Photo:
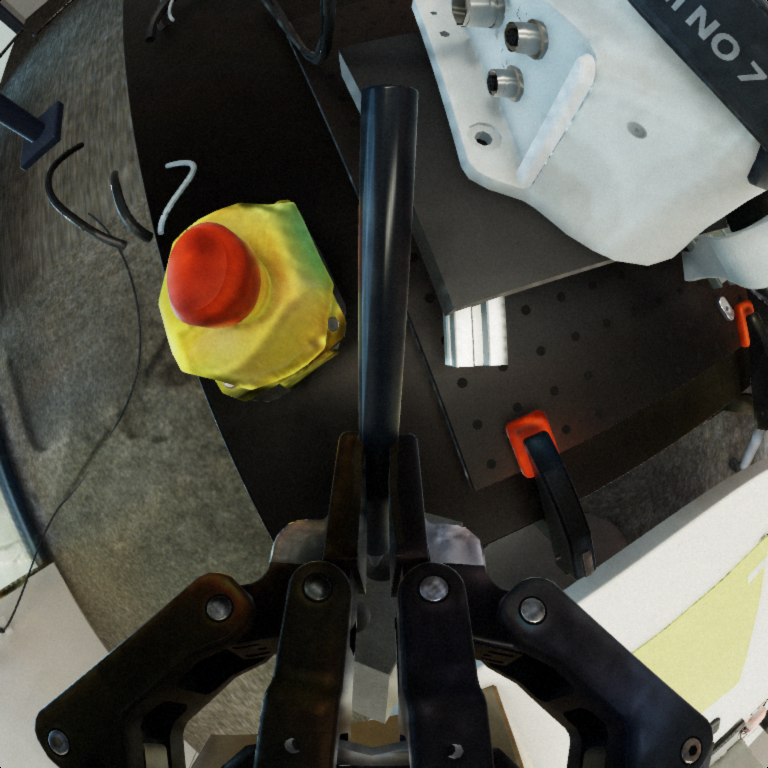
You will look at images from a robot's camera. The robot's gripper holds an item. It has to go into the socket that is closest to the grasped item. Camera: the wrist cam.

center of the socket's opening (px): (381, 566)
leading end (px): (375, 564)
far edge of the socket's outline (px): (381, 552)
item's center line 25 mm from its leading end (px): (376, 528)
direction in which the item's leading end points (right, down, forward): [-0.03, 0.84, 0.55]
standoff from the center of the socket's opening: 3 mm
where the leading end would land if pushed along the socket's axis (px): (375, 569)
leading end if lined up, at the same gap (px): (381, 561)
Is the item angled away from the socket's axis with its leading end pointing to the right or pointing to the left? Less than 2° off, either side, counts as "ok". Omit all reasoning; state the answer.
ok
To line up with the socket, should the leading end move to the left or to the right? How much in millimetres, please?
2 mm right
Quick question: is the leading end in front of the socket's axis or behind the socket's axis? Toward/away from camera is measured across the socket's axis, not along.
in front
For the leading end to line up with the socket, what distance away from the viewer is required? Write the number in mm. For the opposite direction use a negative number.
2
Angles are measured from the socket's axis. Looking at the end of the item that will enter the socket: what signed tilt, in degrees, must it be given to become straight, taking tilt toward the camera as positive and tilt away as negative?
12°
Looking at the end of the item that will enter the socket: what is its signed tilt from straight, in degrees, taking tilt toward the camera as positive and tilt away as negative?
-12°
